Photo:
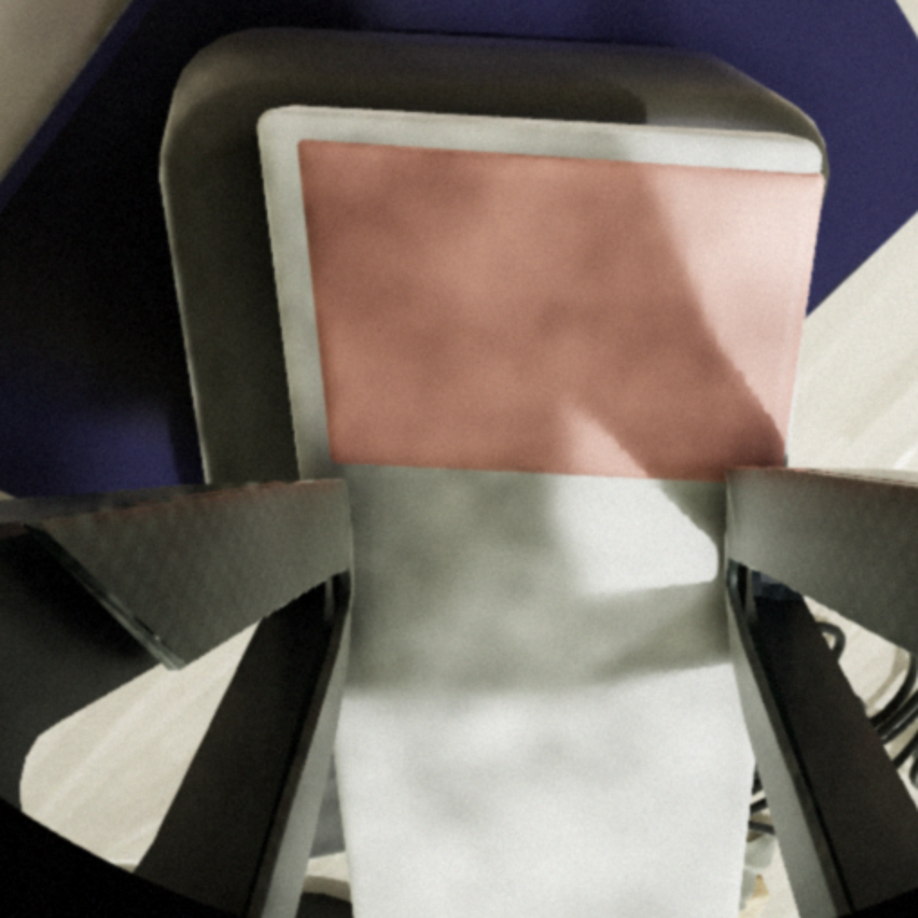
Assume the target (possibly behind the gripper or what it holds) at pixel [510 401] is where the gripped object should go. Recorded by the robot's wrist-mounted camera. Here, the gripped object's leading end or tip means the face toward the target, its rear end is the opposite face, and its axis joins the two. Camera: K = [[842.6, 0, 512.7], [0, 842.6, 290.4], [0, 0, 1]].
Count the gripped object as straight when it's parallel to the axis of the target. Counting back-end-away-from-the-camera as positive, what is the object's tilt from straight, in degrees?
-20 degrees
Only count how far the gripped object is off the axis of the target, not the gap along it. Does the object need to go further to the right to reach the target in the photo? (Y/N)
Y
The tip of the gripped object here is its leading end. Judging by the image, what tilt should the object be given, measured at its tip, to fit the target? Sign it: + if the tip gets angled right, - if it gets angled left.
-9°
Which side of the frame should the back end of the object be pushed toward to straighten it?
Right
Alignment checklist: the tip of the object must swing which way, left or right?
left
